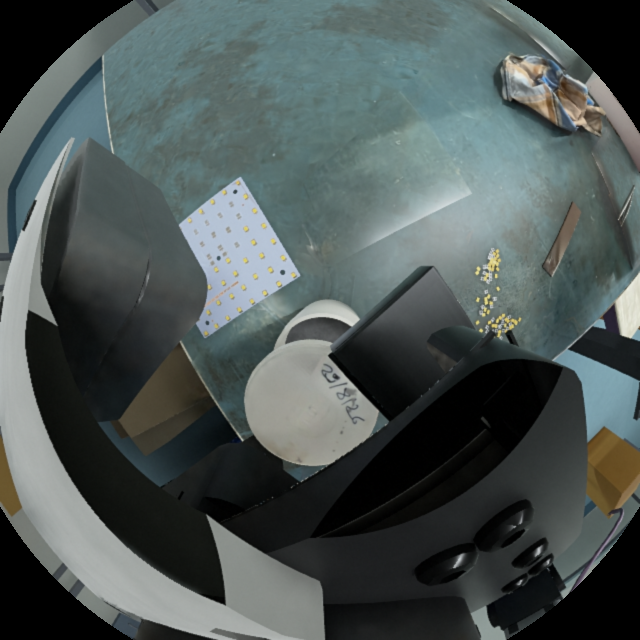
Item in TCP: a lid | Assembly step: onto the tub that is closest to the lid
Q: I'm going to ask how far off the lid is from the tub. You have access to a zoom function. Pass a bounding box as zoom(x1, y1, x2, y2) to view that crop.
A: zoom(220, 290, 430, 500)
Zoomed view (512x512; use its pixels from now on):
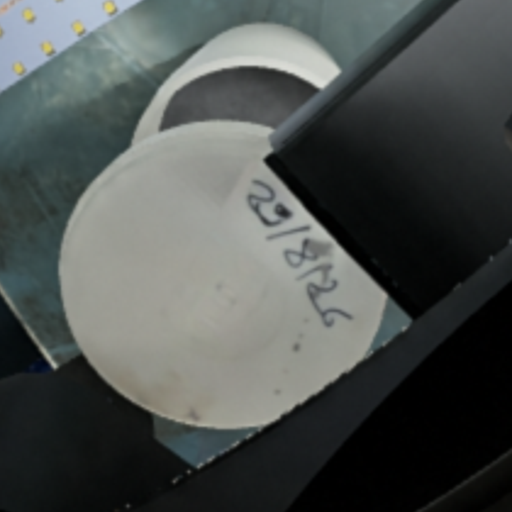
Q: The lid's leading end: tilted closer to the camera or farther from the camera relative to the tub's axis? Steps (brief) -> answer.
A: Leading end at (224, 269)
10 mm back along its center line: (221, 291)
If it were straight, that would be at (219, 293)
The difference has a component of 2.6 px closer to the camera
At about 4.47 px/mm, that's 2.6 / 4.47 = 0.6 mm
Its rear end leans asin(0.6 / 10) = 3° that way, so its leading end points farther from the camera
Answer: Farther
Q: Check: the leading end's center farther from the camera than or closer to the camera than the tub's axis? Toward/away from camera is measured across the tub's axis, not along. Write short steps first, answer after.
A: Leading end at (224, 269), tub at (250, 180)
Gap along the axis ≈ 11.6 mm
Pushed straight on, it lands at (229, 244)
Its miss has a component of 67.0 px farther from the camera
Scale that way ≈ 4.22 px/mm
Offset = 67.0 / 4.22 = 15.9 mm
Answer: Farther
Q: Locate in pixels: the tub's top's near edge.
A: (274, 57)
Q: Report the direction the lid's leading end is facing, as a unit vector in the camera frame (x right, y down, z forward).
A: [0.03, -0.12, 0.99]
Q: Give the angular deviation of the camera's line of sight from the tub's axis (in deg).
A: 20
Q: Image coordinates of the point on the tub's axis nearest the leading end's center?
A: (246, 200)
